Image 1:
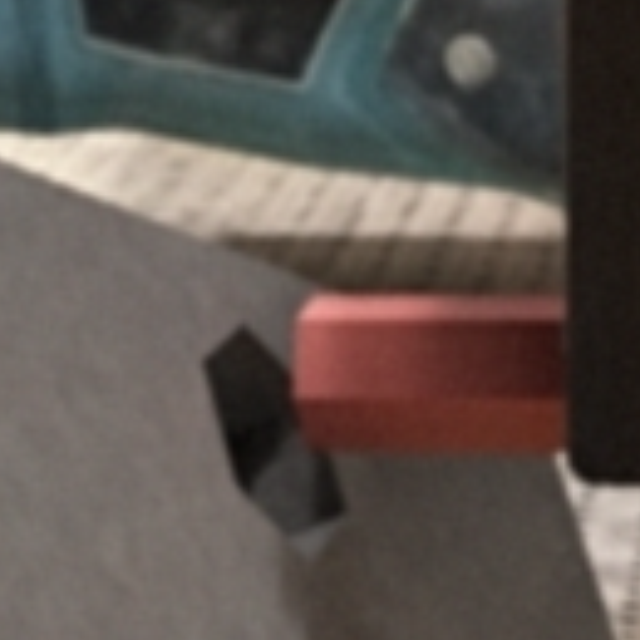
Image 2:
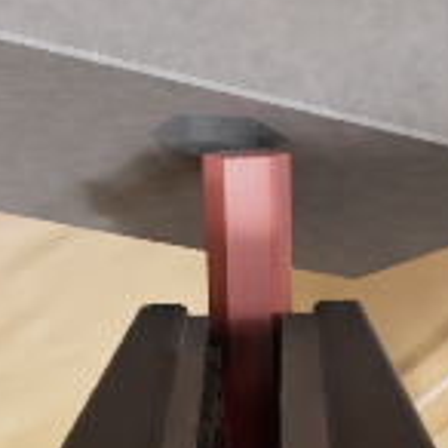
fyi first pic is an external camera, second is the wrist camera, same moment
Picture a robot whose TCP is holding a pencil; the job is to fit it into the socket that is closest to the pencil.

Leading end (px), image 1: (310, 373)
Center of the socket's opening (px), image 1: (276, 439)
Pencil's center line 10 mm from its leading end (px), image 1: (515, 374)
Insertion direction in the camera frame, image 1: [-0.82, 0.41, 0.39]
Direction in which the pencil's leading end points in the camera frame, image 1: [-0.96, 0.02, 0.27]
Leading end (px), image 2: (246, 153)
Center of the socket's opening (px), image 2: (219, 136)
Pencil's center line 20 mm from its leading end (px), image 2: (251, 373)
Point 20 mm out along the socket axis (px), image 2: (206, 355)
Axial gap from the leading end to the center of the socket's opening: 2.1 mm
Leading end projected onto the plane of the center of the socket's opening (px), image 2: (247, 131)
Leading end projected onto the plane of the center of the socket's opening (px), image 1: (274, 389)
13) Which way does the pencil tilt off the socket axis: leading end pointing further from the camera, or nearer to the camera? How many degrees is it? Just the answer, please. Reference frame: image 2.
Nearer, 25 degrees
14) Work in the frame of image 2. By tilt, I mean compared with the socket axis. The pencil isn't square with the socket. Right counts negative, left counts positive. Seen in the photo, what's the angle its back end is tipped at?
-5°
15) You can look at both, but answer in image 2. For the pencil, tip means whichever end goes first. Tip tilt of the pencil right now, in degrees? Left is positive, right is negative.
+5°
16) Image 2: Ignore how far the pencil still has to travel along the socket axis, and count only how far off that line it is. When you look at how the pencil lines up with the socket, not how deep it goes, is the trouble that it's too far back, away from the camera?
No
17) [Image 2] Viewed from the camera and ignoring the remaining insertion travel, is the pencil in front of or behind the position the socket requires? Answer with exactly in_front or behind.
in_front
